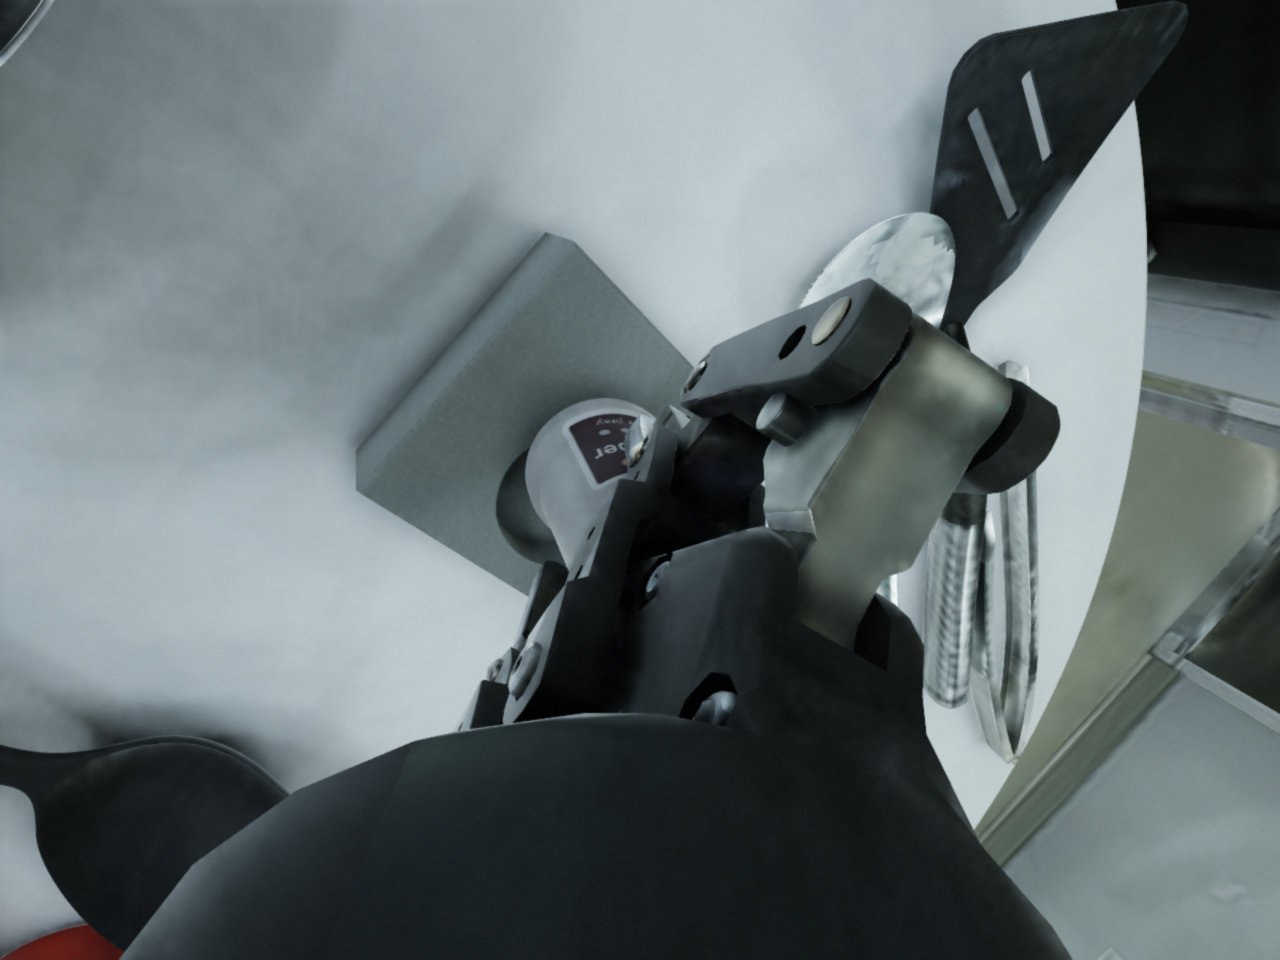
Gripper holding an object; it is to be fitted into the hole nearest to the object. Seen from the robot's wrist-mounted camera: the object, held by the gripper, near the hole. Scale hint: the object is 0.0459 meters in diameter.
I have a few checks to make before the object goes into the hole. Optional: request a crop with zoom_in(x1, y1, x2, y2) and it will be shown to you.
zoom_in(360, 170, 790, 600)
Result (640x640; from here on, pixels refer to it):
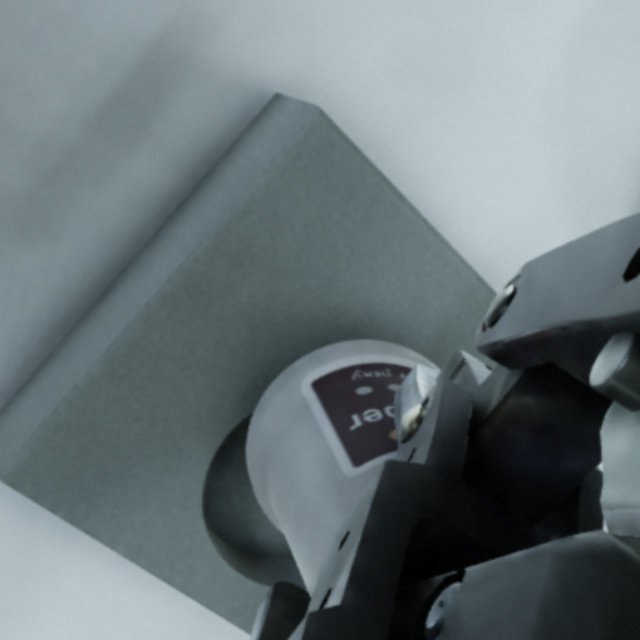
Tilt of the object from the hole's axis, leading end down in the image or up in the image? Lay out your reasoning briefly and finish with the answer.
Leading end at (357, 443)
10 mm back along its center line: (368, 465)
If it were straight, that would be at (373, 462)
The difference has a component of 2.0 px down in the image
At about 4.63 px/mm, that's 2.0 / 4.63 = 0.4 mm
Its tail end leans asin(0.4 / 10) = 2° that way, so its leading end points up in the image
Answer: up
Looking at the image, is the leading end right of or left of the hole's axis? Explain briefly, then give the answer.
Leading end at (357, 443), hole at (311, 494)
Gap along the axis ≈ 9.6 mm
Pushed straight in, it lands at (343, 426)
Its miss has a component of 34.5 px right
Scale that way ≈ 4.54 px/mm
Offset = 34.5 / 4.54 = 7.6 mm
Answer: right
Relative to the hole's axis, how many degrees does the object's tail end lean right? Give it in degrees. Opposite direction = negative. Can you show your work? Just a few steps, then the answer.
Leading end at (357, 443)
10 mm back along its center line: (368, 465)
If it were straight, that would be at (373, 462)
The difference has a component of 5.1 px left
At about 4.9 px/mm, that's 5.1 / 4.9 = 1.0 mm
Its tail end leans asin(1.0 / 10) = 6° that way, so its leading end points right
Answer: -6
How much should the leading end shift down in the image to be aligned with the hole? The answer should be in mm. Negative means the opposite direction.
14.6
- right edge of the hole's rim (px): (414, 476)
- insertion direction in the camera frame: [-0.36, -0.39, 0.85]
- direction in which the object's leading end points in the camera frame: [-0.26, -0.44, 0.86]
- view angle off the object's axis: 29°
